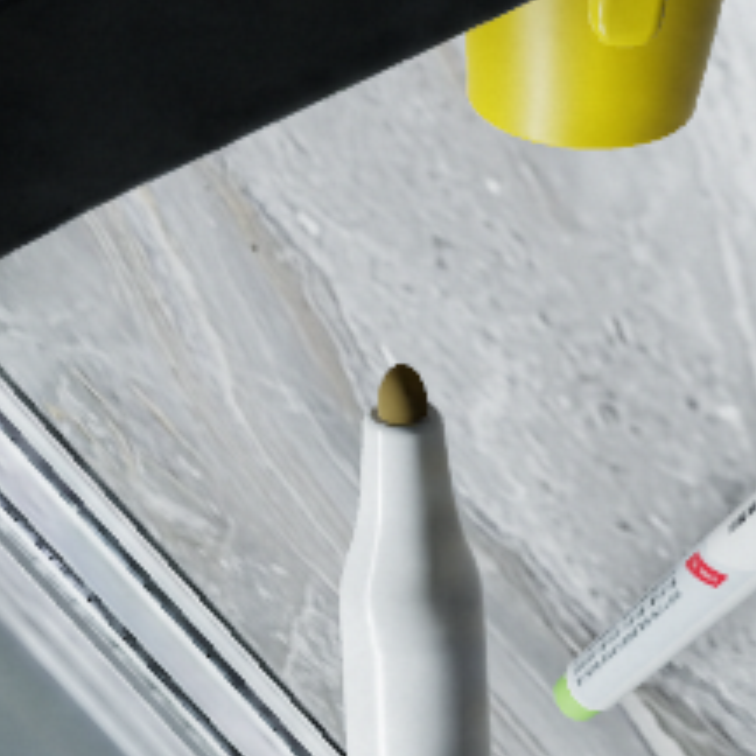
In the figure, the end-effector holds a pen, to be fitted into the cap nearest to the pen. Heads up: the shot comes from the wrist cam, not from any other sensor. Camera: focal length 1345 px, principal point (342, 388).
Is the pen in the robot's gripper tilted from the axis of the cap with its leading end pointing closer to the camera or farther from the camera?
Farther
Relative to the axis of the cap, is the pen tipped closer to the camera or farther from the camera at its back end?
Closer
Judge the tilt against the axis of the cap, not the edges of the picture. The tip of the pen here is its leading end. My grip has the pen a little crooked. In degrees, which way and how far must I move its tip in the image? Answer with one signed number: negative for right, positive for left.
-5°
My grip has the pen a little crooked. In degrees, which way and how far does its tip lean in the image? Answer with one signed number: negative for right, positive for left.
5°
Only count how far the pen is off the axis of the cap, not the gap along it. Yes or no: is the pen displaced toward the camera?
Yes
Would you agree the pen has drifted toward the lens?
Yes
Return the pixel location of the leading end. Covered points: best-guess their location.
(400, 364)
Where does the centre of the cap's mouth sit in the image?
(580, 95)
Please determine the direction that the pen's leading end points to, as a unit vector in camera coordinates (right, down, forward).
[-0.06, -0.90, -0.43]
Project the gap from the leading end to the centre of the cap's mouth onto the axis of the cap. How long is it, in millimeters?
12.0 mm
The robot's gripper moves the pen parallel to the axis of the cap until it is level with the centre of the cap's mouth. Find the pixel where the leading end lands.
(405, 154)
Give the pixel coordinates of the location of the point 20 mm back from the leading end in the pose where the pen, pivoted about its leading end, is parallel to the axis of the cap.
(394, 628)
